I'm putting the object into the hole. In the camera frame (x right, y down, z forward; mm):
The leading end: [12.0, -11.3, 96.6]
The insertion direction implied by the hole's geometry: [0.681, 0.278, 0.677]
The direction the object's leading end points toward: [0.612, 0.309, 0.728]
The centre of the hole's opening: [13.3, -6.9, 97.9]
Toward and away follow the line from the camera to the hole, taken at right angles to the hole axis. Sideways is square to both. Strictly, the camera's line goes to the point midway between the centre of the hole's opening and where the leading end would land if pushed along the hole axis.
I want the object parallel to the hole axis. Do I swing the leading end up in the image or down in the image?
up

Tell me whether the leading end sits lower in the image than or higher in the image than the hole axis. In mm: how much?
higher, 3.3 mm

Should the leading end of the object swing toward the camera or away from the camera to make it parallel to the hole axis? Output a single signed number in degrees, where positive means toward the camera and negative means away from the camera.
3
